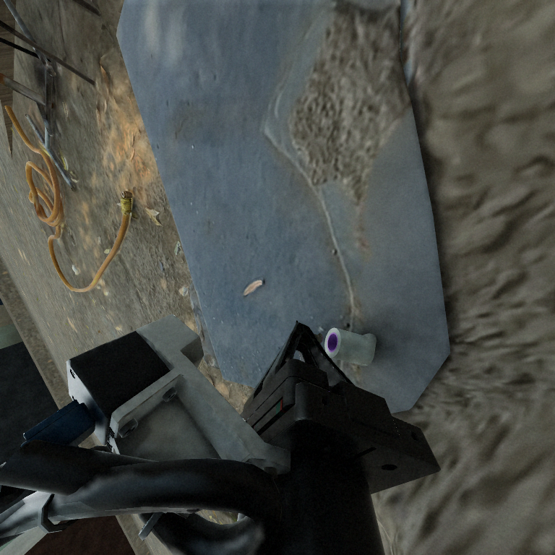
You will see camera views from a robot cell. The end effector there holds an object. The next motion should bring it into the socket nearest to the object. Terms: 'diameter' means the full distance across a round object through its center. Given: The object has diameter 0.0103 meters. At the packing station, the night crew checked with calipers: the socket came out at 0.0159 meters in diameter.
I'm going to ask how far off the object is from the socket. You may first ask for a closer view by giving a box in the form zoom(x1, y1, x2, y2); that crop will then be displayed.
zoom(290, 300, 390, 400)
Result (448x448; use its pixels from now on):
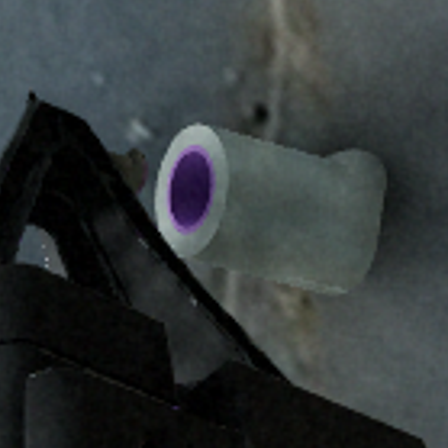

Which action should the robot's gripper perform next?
Shift the object 3 mm to the near side. Then guide it straight in.
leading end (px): (139, 174)
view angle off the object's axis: 62°
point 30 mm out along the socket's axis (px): (61, 154)
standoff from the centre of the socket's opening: 10 mm
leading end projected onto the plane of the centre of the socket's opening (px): (181, 185)
